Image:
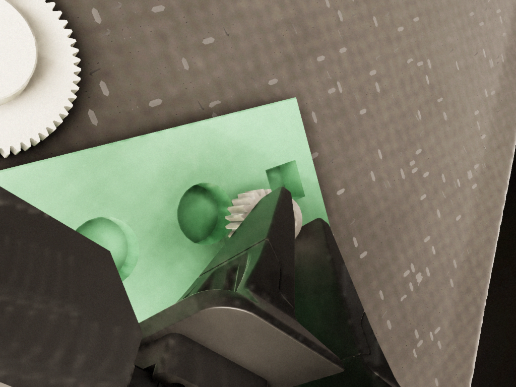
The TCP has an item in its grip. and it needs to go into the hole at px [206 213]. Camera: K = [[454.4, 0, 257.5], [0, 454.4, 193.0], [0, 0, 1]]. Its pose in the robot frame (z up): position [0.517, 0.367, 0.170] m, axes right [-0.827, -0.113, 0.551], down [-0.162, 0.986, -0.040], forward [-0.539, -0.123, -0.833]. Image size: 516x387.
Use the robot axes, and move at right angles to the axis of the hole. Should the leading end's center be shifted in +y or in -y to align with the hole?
-y
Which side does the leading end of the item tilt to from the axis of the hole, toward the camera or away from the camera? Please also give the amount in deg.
toward, 3°
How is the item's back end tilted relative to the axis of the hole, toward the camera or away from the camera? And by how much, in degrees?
away, 3°
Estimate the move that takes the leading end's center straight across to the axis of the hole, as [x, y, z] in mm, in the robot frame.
[14.3, -1.0, 0.0]
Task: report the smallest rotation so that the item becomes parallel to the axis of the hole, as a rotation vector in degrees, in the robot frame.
[-3, 3, 0]
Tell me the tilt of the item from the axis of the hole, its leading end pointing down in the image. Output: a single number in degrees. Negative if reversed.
3
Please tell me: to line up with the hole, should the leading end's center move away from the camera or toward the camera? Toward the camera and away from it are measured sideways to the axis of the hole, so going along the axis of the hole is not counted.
toward
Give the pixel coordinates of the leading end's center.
(250, 221)
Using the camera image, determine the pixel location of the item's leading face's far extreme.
(274, 221)
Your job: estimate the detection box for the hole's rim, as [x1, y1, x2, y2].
[177, 182, 233, 245]
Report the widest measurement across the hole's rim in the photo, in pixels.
62 px
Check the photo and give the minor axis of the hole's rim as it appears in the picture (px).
56 px
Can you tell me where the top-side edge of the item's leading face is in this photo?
(250, 191)
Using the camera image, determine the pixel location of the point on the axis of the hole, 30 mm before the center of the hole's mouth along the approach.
(249, 213)
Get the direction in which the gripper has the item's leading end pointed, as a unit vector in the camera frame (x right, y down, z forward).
[-0.59, 0.09, 0.80]
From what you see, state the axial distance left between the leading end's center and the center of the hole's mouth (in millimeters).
9.2 mm
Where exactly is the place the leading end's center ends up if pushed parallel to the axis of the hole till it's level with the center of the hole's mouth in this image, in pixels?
(238, 221)
